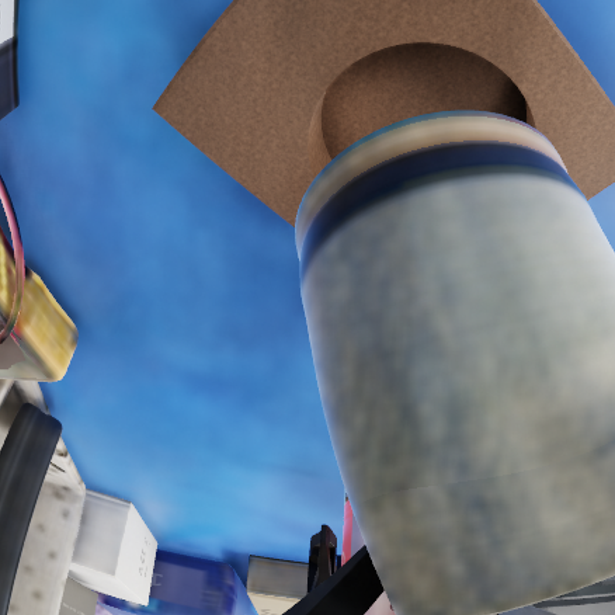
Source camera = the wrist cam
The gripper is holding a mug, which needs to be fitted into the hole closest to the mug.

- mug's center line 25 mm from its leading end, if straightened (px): (435, 277)

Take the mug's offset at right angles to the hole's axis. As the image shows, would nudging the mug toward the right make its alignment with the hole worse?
Yes

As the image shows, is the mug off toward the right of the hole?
Yes
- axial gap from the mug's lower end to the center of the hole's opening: 40.9 mm
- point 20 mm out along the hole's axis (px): (421, 183)
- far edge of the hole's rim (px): (421, 246)

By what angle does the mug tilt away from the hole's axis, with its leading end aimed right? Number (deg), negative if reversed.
-14

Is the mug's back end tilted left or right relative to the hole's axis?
right
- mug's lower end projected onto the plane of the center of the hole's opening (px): (433, 154)
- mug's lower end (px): (434, 220)
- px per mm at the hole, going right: 2.8

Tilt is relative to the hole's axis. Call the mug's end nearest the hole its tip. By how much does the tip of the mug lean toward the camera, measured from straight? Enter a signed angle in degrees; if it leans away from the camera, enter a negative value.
16°

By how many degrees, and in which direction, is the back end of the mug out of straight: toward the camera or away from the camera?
16°, away from the camera
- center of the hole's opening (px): (422, 154)
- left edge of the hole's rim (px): (308, 155)
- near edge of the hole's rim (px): (425, 41)
